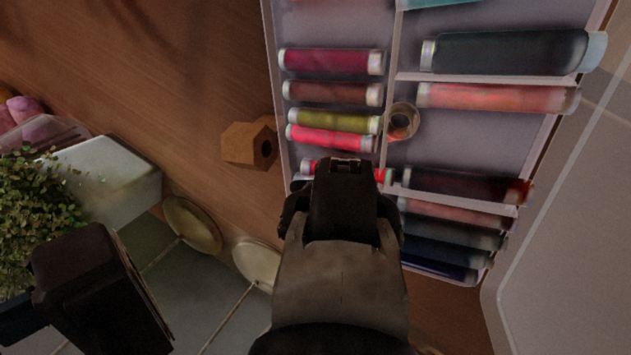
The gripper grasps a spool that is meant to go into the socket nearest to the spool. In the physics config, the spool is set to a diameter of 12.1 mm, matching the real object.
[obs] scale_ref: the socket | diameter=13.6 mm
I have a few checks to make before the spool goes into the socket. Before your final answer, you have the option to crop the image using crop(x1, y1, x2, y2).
crop(250, 110, 350, 210)
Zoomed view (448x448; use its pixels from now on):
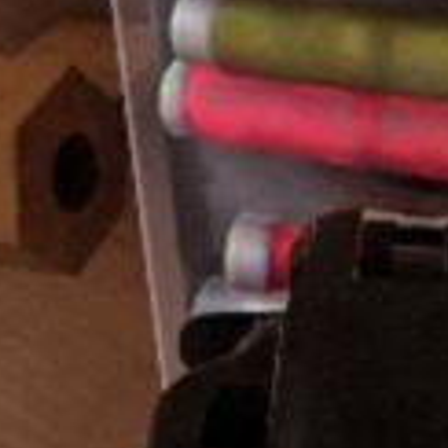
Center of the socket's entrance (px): (75, 173)
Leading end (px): (236, 251)
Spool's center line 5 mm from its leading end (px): (266, 255)
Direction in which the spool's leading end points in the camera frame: [-0.97, -0.13, 0.20]
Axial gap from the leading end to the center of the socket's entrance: 32 mm
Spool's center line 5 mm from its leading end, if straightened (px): (264, 255)
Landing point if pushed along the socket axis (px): (68, 227)

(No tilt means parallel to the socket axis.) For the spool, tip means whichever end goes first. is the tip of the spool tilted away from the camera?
no

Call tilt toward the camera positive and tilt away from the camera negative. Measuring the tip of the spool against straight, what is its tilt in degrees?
+12°
